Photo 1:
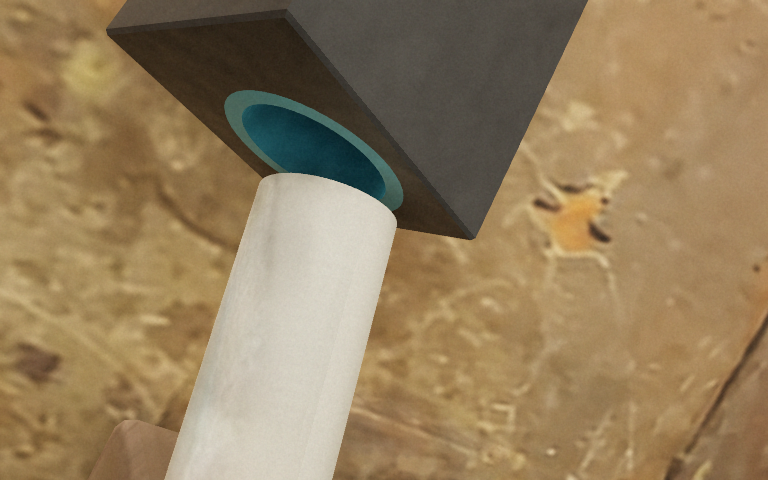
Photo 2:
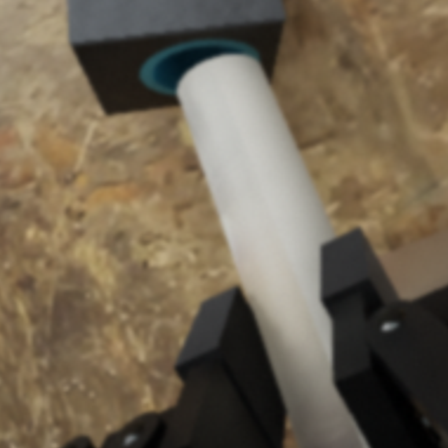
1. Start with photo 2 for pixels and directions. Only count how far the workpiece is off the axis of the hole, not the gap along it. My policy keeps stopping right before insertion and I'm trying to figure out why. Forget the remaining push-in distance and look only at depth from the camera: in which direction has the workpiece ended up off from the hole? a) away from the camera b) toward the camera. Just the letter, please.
b
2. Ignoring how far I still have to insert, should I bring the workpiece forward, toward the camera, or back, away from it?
I should bring it back.
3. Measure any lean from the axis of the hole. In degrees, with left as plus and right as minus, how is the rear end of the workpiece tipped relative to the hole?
-10°
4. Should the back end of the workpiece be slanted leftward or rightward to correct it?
It should be slanted leftward.
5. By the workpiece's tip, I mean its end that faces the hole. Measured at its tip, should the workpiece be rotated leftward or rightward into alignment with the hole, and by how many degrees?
Rightward, 10°
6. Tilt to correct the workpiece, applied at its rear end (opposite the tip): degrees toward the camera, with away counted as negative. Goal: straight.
-8°
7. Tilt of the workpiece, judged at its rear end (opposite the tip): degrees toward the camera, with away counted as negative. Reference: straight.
8°
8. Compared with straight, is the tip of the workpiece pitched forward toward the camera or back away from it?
The tip is pitched back away from the camera.
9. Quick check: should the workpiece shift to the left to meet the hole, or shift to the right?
It should shift to the left.
